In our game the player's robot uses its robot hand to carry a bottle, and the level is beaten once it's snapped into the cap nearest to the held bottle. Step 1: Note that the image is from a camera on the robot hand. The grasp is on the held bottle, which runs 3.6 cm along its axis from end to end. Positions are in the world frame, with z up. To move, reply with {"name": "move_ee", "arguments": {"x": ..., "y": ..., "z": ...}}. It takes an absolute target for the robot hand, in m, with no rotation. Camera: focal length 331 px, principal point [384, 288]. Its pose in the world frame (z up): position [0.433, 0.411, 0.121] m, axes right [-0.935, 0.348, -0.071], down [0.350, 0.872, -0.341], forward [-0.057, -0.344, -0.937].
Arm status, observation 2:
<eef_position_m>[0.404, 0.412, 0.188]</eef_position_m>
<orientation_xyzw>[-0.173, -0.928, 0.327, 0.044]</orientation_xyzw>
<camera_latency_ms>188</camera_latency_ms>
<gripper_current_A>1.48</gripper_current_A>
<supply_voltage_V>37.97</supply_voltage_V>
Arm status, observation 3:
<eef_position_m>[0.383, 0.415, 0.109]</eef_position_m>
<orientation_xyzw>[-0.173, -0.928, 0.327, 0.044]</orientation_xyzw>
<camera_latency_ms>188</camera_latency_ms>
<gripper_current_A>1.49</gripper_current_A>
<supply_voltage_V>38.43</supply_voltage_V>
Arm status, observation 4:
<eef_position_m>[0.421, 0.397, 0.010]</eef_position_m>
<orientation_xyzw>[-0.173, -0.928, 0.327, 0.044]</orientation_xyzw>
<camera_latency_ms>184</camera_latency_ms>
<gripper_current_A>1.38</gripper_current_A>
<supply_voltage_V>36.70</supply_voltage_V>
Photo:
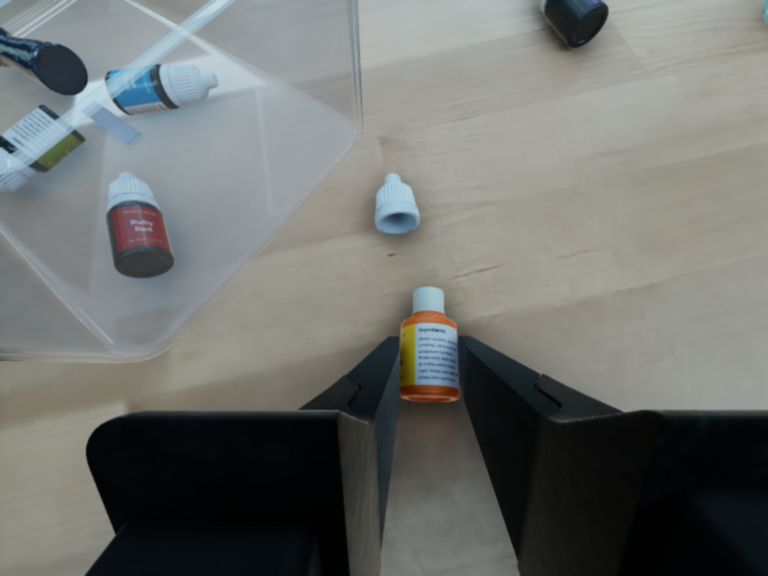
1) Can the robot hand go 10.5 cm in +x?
{"name": "move_ee", "arguments": {"x": 0.526, "y": 0.397, "z": 0.010}}

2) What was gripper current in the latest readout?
1.38 A

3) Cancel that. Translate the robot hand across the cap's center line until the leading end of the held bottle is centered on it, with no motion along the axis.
{"name": "move_ee", "arguments": {"x": 0.429, "y": 0.395, "z": 0.012}}

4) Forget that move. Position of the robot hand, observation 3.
[0.383, 0.415, 0.109]
